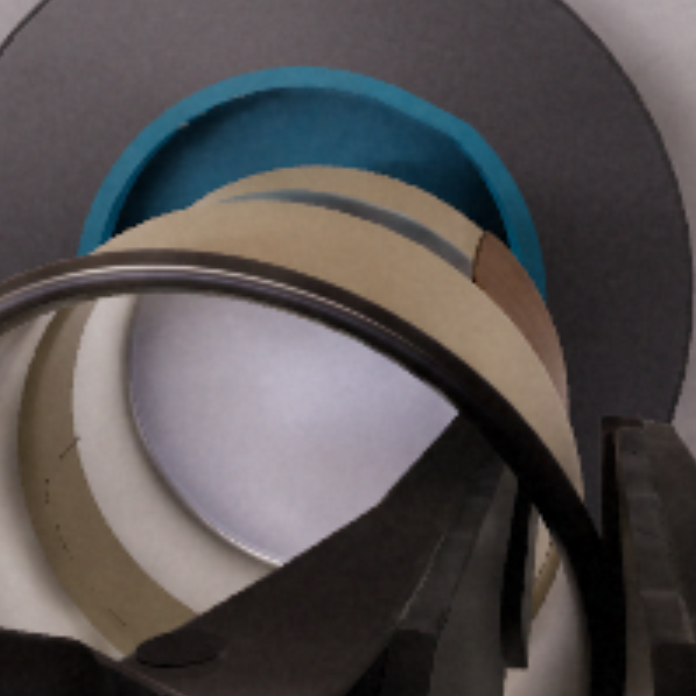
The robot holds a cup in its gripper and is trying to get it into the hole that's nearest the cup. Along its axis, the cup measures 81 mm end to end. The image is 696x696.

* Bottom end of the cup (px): (333, 383)
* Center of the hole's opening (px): (305, 304)
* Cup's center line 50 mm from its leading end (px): (266, 526)
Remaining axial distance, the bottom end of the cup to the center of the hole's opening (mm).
Can't tell exactly when looking along the axis: probably 0 to 21 mm. A look from the side would help.
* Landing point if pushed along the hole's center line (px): (332, 364)
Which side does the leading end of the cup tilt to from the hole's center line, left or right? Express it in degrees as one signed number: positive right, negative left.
10
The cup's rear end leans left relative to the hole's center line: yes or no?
Yes
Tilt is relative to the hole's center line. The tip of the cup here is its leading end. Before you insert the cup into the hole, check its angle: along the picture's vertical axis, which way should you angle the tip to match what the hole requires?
Down
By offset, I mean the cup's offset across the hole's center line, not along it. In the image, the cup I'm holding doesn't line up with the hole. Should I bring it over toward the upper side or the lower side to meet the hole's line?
upper
